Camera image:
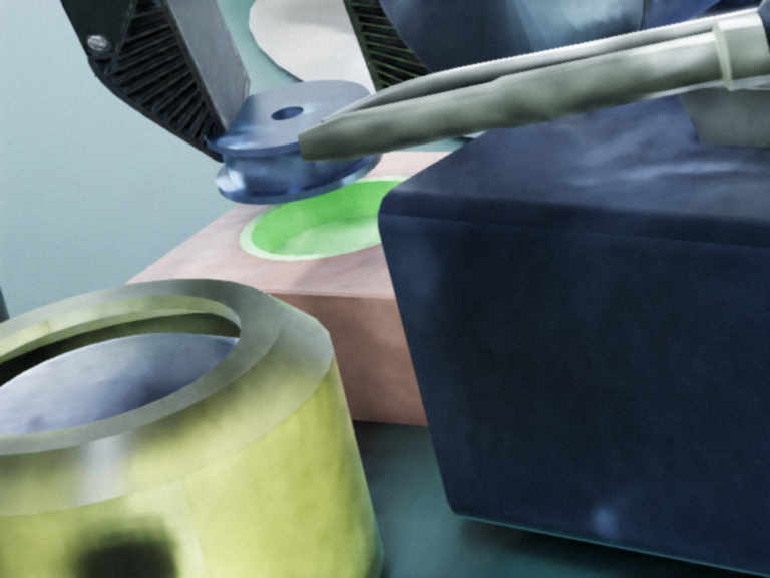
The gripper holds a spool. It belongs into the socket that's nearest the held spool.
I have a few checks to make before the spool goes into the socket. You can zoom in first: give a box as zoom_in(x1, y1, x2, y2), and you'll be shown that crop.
zoom_in(80, 0, 550, 470)
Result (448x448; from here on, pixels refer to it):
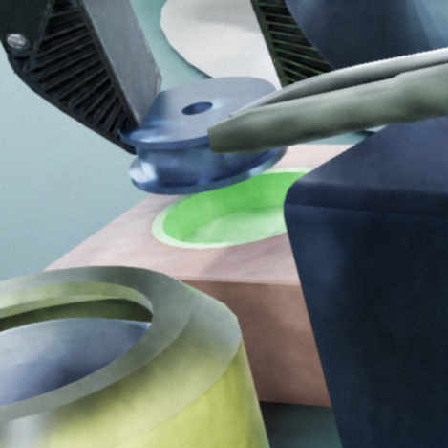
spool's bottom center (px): [209, 160]
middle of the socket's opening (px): [247, 206]
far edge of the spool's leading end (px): [203, 133]
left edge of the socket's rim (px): [162, 227]
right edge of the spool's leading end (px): [288, 141]
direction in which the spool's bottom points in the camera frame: [0.21, 0.89, 0.41]
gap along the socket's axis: 8.4 mm
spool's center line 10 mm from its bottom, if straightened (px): [200, 123]
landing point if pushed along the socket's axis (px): [217, 191]
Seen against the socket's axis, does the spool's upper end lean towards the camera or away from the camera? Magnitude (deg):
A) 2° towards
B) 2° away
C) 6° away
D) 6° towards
A
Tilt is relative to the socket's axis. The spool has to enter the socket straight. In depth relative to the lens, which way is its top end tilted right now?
Toward the lens
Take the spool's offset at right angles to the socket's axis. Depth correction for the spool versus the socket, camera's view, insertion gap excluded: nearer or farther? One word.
nearer
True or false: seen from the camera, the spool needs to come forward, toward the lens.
True
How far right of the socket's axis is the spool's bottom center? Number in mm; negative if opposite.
-6.5
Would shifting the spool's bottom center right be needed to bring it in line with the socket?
yes
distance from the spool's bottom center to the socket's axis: 17.9 mm
